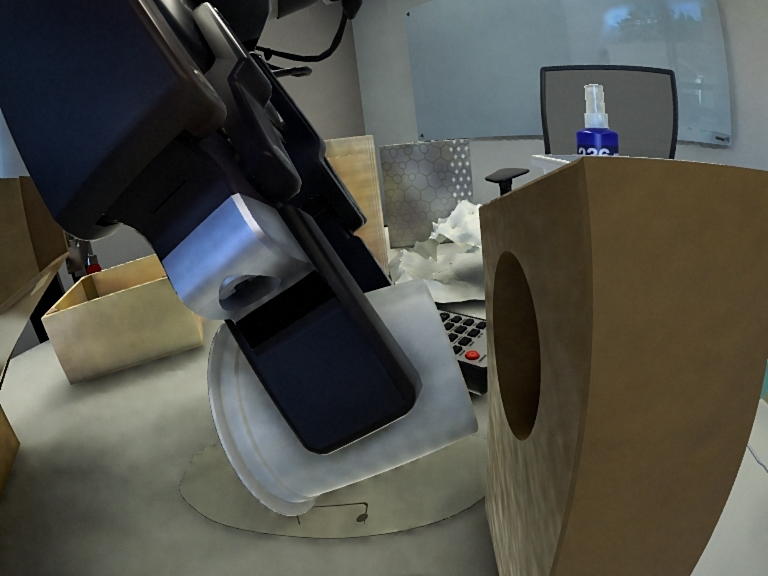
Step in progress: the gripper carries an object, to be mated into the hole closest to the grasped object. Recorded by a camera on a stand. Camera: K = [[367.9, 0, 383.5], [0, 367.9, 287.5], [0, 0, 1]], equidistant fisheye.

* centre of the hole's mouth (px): (511, 346)
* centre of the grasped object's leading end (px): (451, 353)
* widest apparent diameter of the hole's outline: 191 px
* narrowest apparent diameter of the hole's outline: 45 px
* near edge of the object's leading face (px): (455, 354)
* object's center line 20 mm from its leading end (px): (367, 383)
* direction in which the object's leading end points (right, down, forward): [0.93, -0.35, -0.07]
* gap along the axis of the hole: 13.9 mm
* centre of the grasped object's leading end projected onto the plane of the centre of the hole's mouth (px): (511, 347)
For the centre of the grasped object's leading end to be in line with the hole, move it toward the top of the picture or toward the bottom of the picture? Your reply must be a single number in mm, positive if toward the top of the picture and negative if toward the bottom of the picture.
0.4
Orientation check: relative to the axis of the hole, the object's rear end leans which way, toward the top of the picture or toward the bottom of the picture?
down
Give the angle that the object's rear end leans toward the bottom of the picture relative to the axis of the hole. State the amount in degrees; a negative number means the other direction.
16
